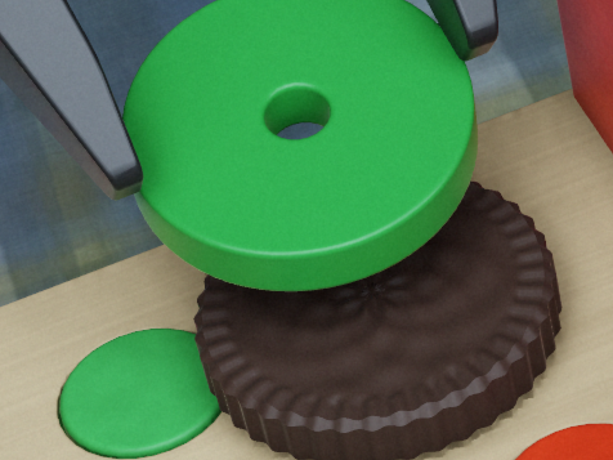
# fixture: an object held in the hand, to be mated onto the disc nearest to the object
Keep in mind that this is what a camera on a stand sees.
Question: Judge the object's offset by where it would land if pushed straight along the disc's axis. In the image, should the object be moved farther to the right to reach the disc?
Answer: Yes

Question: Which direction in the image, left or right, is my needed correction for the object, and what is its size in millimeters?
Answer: Right, 3.8 mm

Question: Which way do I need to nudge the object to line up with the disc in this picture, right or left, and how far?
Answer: Right, 3.8 mm

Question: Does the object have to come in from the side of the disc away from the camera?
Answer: Yes

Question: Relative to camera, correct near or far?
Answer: Near

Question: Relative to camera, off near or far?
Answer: Far

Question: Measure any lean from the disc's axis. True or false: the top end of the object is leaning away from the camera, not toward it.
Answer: False

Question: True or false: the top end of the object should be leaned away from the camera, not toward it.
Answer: True

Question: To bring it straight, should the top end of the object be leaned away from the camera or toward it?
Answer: Lean it 12 degrees away from the camera.

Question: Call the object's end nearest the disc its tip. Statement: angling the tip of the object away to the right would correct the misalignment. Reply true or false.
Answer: true

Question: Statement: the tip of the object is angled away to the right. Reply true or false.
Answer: false

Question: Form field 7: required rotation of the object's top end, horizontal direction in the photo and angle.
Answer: Left, 3°
